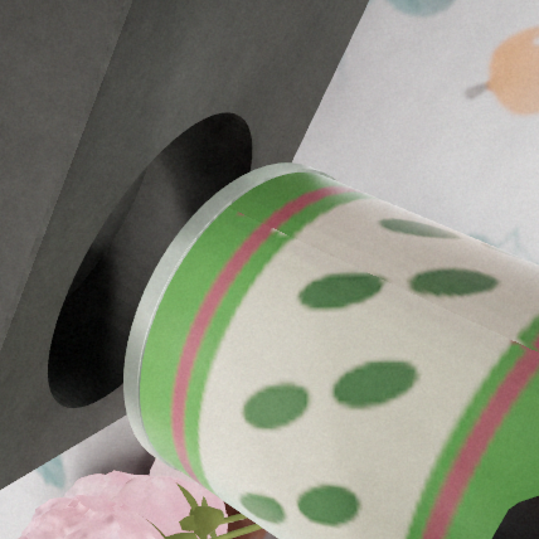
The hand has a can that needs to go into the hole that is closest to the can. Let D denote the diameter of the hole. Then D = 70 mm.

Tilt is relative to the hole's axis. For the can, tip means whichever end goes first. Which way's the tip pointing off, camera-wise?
Away from the camera.

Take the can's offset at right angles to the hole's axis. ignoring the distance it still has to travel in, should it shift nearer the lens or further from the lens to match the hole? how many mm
further from the lens, 1.8 mm

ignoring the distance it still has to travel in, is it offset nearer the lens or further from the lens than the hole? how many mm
nearer the lens, 1.8 mm

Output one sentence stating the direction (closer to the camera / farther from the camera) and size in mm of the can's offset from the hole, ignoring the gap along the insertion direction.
The can is 1.8 mm closer to the camera.

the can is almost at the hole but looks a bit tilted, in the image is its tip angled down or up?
its tip is angled down.
